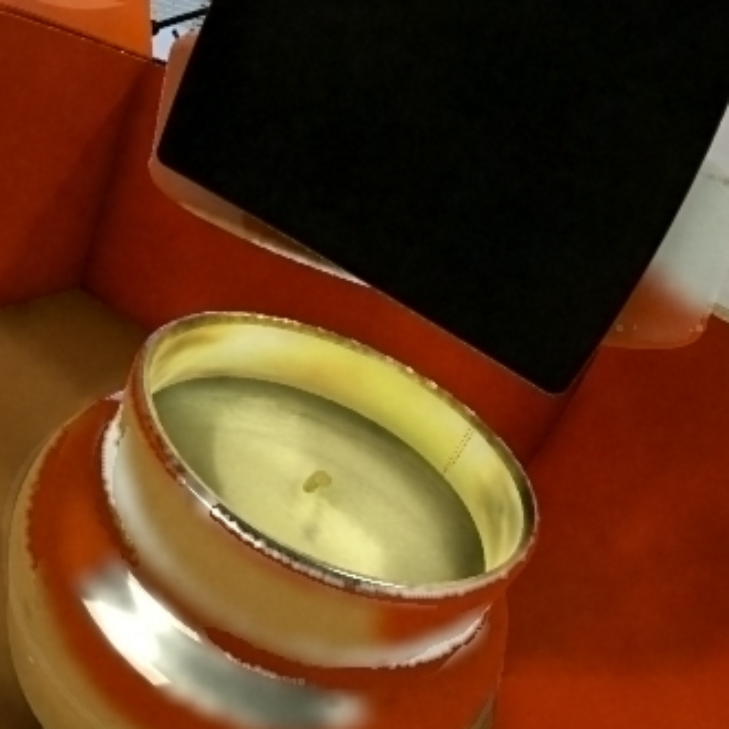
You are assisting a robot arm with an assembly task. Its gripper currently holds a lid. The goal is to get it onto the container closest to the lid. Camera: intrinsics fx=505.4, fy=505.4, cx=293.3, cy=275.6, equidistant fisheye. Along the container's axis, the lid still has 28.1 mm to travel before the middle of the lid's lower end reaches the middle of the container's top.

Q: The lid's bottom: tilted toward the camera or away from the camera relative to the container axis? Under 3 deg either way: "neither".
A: Away

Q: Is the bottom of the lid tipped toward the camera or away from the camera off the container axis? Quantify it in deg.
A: Away, 7 deg

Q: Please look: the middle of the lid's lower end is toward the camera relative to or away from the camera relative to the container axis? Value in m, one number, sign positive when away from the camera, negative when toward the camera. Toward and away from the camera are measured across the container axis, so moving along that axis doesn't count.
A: -0.0020

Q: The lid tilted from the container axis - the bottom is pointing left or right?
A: Right

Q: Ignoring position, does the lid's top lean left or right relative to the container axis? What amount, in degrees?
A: Left, 9 deg

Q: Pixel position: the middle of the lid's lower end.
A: (435, 216)

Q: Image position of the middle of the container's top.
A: (354, 417)

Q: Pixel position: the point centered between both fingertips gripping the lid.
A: (426, 227)

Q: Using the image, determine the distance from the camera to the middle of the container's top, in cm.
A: 6.8 cm

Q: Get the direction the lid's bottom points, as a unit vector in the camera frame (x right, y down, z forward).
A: [-0.20, 0.92, 0.34]

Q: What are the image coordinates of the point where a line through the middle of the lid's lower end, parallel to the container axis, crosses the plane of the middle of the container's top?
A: (338, 416)

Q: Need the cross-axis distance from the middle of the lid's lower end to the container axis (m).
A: 0.0028 m
